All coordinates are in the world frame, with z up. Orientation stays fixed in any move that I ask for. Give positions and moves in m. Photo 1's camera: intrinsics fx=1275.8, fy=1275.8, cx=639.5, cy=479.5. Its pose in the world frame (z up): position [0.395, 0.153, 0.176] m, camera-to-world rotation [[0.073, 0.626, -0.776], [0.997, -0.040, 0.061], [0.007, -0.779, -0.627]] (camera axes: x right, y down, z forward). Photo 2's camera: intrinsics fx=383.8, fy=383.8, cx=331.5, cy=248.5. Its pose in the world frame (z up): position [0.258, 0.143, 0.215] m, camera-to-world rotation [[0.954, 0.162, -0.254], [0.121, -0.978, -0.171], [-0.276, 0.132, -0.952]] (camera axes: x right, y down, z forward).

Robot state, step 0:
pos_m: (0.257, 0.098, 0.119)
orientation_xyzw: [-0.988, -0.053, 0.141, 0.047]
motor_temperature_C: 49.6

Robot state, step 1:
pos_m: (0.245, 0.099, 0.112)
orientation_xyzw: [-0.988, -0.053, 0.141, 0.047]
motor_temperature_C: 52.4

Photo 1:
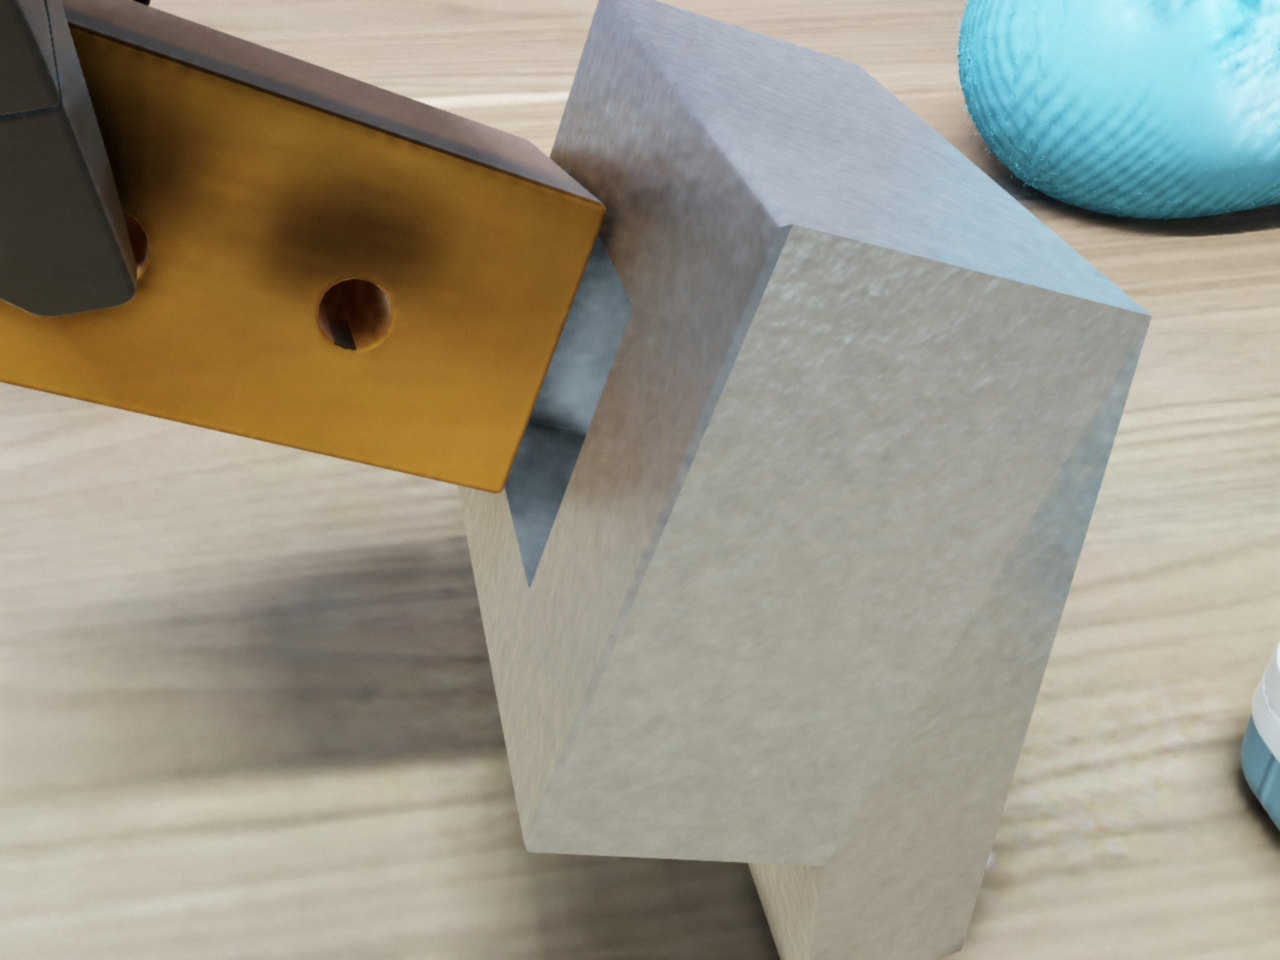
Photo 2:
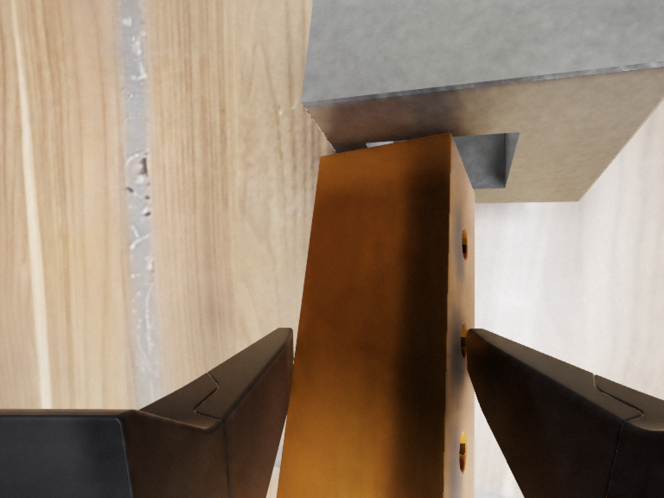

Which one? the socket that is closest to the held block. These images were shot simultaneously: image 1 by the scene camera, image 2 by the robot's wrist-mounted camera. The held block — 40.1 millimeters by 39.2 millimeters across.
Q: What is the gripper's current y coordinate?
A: 0.099 m
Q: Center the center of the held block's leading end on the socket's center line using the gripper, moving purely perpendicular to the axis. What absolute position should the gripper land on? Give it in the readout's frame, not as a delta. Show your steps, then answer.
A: Now at (0.245, 0.099, 0.112)
Move by (0.013, 0.001, -0.001)
x: 0.245 + 0.013 = 0.258
y: 0.099 + 0.001 = 0.100
z: 0.112 - 0.001 = 0.111
Answer: (0.258, 0.100, 0.111)
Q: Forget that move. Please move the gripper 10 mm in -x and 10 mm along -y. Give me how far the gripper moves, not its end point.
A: (-0.010, -0.010, 0.000)
